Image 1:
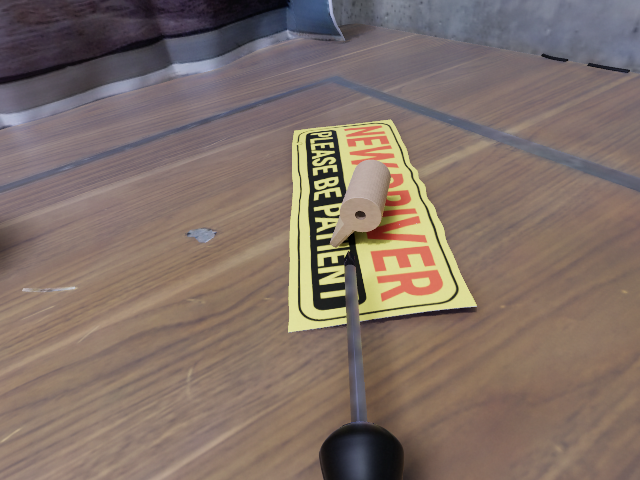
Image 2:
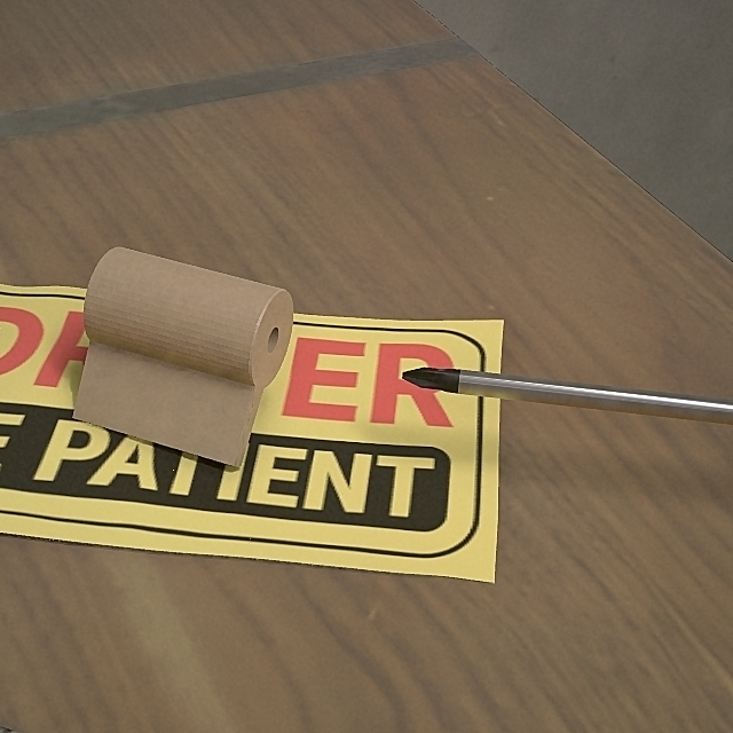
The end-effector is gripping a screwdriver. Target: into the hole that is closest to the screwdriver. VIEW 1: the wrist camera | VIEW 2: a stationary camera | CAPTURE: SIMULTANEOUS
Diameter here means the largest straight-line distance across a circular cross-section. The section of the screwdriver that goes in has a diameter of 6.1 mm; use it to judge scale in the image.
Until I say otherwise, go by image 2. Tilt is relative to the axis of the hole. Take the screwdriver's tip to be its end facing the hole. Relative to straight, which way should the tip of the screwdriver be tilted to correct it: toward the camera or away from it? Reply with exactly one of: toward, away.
away
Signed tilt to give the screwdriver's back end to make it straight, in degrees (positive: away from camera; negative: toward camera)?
-10°
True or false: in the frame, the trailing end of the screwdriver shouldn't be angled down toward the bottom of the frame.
False
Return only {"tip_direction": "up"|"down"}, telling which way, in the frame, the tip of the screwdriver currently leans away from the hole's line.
{"tip_direction": "down"}
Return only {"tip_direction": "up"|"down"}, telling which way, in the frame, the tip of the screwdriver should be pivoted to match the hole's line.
{"tip_direction": "up"}
